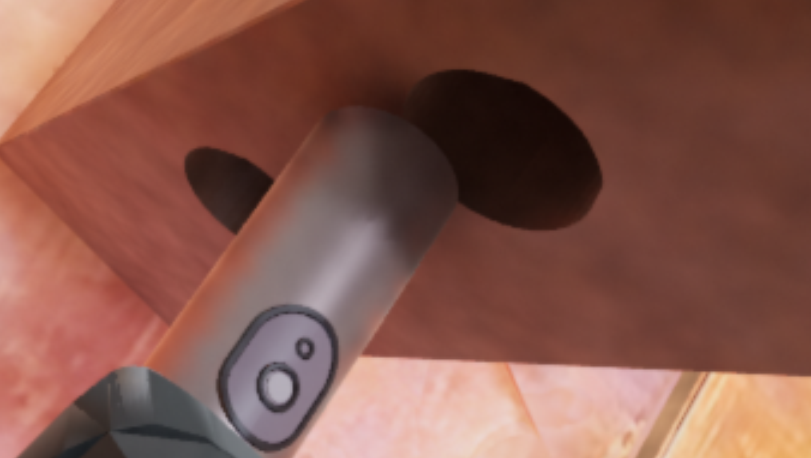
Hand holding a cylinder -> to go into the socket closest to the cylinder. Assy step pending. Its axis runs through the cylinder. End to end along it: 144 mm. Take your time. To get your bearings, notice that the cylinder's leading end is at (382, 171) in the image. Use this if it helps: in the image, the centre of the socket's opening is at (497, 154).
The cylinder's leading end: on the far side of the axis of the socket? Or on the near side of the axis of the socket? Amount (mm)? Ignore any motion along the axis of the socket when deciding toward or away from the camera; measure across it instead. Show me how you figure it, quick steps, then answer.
Leading end at (382, 171), socket at (497, 154)
Gap along the axis ≈ 4.8 mm
Pushed straight in, it lands at (401, 146)
Its miss has a component of 48.5 px to the far side
Scale that way ≈ 4.4 px/mm
Offset = 48.5 / 4.4 = 11.0 mm
=> 11.0 mm to the far side
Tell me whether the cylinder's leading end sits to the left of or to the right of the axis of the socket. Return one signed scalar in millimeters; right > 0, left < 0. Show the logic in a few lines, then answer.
Leading end at (382, 171), socket at (497, 154)
Gap along the axis ≈ 4.8 mm
Pushed straight in, it lands at (401, 146)
Its miss has a component of 81.2 px left
Scale that way ≈ 7.44 px/mm
Offset = 81.2 / 7.44 = 10.9 mm
=> -10.9
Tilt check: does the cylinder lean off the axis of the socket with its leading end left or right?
Left
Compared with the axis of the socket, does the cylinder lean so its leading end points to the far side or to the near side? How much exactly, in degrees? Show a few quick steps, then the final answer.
If it were straight, the cylinder would be seen about 60° from end-on
It's seen about 53° from end-on
Its rear end leans 60 - 53 = 7° to the near side, so its leading end points to the far side
=> 7° to the far side
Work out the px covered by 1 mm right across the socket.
7.8
